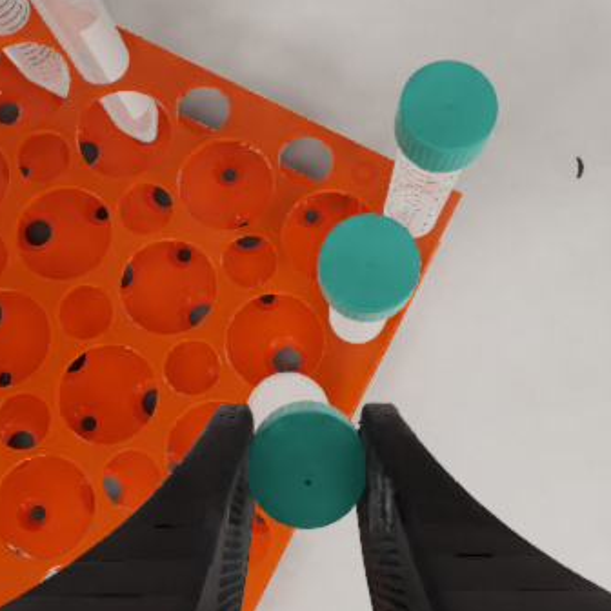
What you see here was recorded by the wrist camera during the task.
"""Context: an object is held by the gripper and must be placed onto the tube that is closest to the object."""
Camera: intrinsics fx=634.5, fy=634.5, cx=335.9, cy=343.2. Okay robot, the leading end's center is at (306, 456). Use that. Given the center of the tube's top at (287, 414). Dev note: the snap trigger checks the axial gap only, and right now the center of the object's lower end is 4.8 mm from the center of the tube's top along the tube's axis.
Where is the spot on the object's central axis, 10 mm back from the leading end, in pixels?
(307, 470)
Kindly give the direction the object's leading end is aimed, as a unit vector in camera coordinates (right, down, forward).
[-0.07, -0.06, 1.00]
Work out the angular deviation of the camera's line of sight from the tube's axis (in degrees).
4°
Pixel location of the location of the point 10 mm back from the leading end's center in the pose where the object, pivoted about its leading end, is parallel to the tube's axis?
(304, 458)
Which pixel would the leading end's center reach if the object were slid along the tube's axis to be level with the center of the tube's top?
(307, 455)
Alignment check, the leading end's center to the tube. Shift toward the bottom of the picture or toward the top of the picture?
up
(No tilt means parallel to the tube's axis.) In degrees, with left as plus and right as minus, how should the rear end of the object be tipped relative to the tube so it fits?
+4°
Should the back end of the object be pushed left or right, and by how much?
Left, 4°
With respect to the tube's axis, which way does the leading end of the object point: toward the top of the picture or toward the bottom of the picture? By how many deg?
up, 11°
